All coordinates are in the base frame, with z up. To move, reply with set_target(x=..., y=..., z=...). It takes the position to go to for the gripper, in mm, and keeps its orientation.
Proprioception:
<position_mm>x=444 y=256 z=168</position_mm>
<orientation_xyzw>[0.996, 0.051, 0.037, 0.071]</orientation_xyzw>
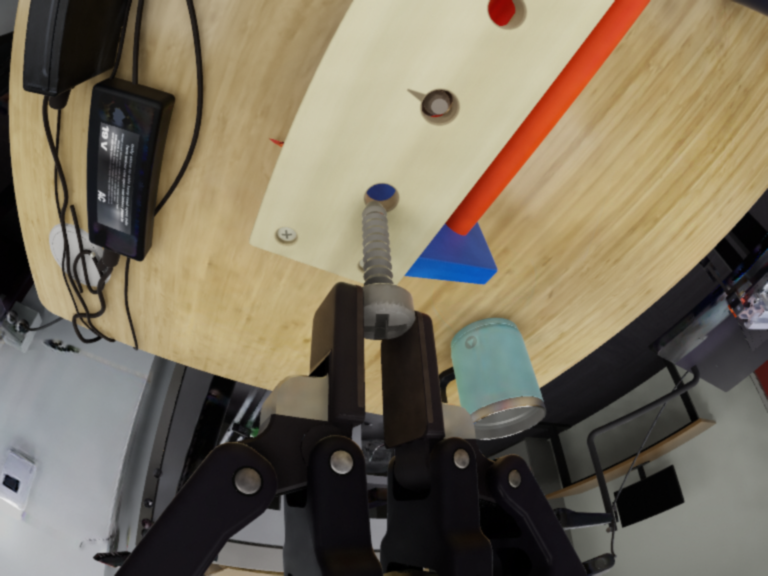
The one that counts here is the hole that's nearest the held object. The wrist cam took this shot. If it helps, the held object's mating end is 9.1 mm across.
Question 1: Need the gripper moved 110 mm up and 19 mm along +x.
set_target(x=463, y=256, z=278)
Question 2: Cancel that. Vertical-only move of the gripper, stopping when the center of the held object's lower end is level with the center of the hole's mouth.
set_target(x=444, y=256, z=165)
